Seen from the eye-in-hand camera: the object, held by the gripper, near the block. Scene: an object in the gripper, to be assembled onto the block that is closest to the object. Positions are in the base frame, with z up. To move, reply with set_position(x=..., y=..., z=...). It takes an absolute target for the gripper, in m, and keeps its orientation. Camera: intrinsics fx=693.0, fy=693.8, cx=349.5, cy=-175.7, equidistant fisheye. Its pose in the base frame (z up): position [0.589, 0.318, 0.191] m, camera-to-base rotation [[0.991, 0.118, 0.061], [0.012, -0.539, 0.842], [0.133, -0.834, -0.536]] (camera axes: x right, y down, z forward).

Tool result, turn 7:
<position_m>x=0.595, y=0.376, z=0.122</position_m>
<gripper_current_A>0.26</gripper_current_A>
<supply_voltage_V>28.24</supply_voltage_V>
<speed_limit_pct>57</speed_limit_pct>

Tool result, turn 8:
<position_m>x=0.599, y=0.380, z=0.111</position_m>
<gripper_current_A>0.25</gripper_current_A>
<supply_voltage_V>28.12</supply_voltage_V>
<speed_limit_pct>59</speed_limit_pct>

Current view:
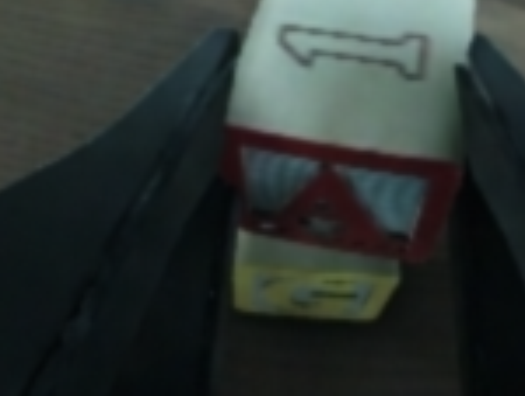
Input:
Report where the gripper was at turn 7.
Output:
x=0.595, y=0.376, z=0.122

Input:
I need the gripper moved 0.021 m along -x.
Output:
set_position(x=0.578, y=0.380, z=0.111)
